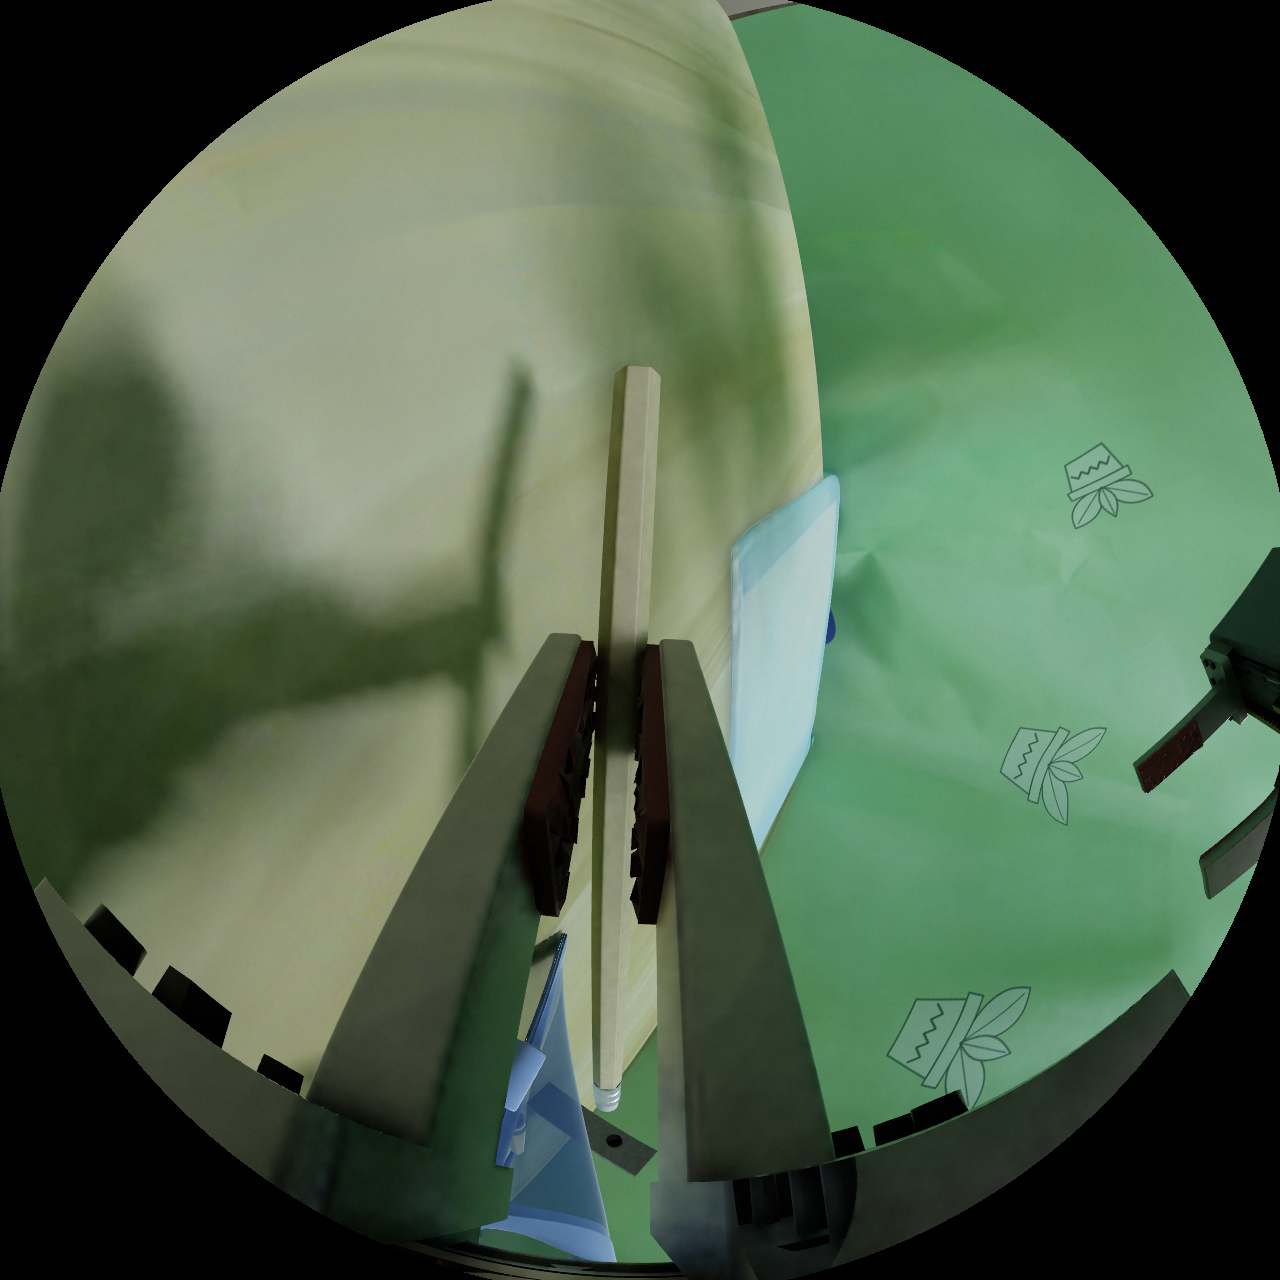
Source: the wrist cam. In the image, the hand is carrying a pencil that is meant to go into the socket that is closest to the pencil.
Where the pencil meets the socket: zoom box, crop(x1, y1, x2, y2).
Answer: crop(540, 1050, 660, 1170)
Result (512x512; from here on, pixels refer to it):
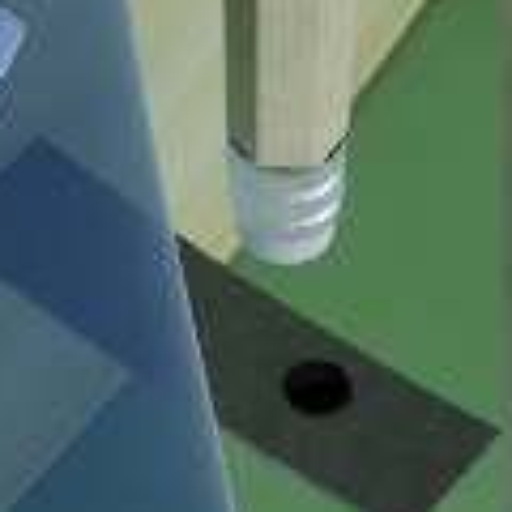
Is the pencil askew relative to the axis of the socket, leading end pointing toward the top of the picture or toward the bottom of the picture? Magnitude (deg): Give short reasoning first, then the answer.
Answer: Leading end at [284, 230]
30 mm back along its center line: [288, 47]
If it were straight, that would be at [271, 153]
The difference has a component of 110.5 px toward the top of the picture
At about 13.58 px/mm, that's 110.5 / 13.58 = 8.1 mm
Its rear end leans asin(8.1 / 30) = 16° that way, so its leading end points toward the bottom of the picture
Answer: down, 16°
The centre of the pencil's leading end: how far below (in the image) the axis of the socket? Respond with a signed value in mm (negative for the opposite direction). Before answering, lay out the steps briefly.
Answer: Leading end at [284, 230], socket at [316, 387]
Gap along the axis ≈ 139.0 mm
Pushed straight in, it lands at [313, 391]
Its miss has a component of 4.1 px toward the bottom of the picture
Scale that way ≈ 6.33 px/mm
Offset = 4.1 / 6.33 = 0.6 mm
Answer: +0.6
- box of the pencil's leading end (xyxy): [235, 194, 333, 267]
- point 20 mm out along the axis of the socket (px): [314, 373]
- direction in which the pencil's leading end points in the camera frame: [-0.05, 0.99, 0.09]
